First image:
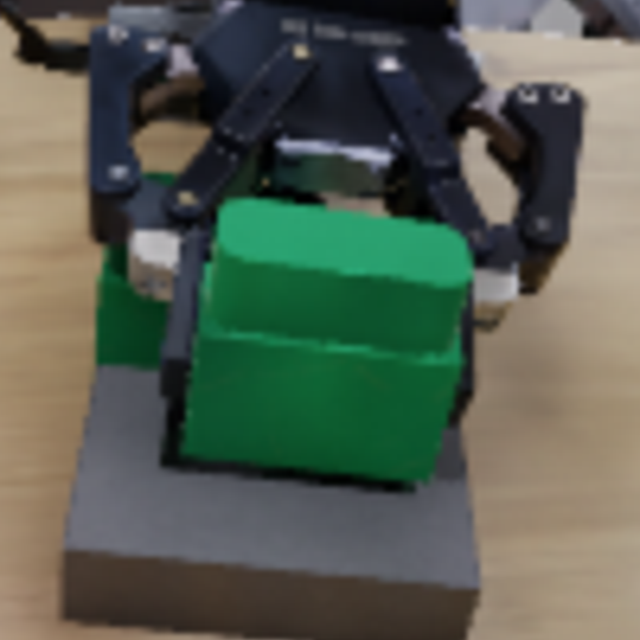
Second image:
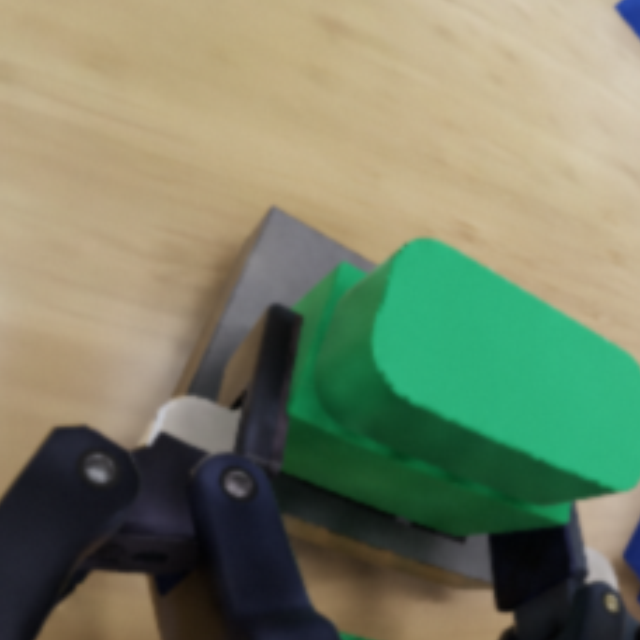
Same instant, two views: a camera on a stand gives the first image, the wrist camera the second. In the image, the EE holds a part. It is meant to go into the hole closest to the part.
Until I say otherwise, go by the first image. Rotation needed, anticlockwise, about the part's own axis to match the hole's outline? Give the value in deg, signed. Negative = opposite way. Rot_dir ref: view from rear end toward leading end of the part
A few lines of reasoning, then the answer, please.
Across its leading end, its midline runs from (185, 417) to (426, 444)
Matched to the hole, that would run from (185, 416) to (426, 445)
So it's rolled about 0°
So: 0
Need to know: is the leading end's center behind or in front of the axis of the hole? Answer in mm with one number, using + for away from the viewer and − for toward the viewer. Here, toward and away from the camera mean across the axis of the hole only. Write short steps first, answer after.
The first image: leading end at (307, 430), hole at (289, 440)
The second image: leading end at (368, 437), hole at (376, 443)
Let g be the gap along the axis, d the offset away from the first image's camera, and s the offset to the right in the first image
s ≈ 4.1 mm
In the first image it looks 3.1 mm out along the axis: 0.78 g + 0.63 d = 3.1
In the second image it looks -1.6 mm out along the axis: 0.52 g - 0.58 d - 0.63 s = -1.6
Solving: g = 3.1 mm, d = 1.1 mm
So: 1.1
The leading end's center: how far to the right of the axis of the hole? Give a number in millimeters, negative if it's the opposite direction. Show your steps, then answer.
Leading end at (307, 430), hole at (289, 440)
Gap along the axis ≈ 3.2 mm
Pushed straight in, it lands at (305, 440)
Its miss has a component of 15.9 px to the right
Scale that way ≈ 3.86 px/mm
Offset = 15.9 / 3.86 = 4.1 mm
So: 4.1
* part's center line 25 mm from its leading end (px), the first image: (322, 353)
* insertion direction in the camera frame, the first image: [-0.16, 0.68, 0.71]
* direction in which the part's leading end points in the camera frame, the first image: [-0.17, 0.68, 0.71]
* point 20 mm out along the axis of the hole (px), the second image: (422, 428)
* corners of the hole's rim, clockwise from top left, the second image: (282, 327), (489, 429), (465, 544), (233, 453)
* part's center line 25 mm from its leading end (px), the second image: (426, 416)
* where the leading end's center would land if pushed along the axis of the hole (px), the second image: (361, 439)
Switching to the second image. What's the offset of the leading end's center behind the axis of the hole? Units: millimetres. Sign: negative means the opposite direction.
-3.7
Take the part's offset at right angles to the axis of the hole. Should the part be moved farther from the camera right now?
Yes
